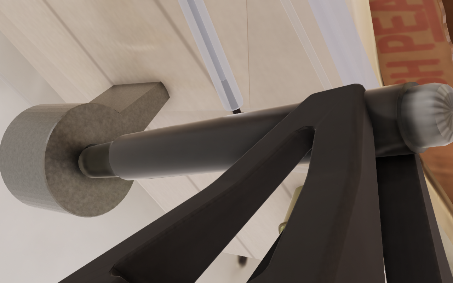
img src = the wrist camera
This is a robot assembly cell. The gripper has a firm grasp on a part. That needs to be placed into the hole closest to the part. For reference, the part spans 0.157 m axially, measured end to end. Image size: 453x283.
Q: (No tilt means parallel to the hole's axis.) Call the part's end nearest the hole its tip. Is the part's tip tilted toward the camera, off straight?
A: No.

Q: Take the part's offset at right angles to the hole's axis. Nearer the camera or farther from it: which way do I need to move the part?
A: Farther from it.

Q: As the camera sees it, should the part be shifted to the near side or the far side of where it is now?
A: the far side

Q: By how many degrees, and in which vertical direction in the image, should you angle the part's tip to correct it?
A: 6.0° up

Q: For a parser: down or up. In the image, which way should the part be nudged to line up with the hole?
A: up

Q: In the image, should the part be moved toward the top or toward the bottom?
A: Top
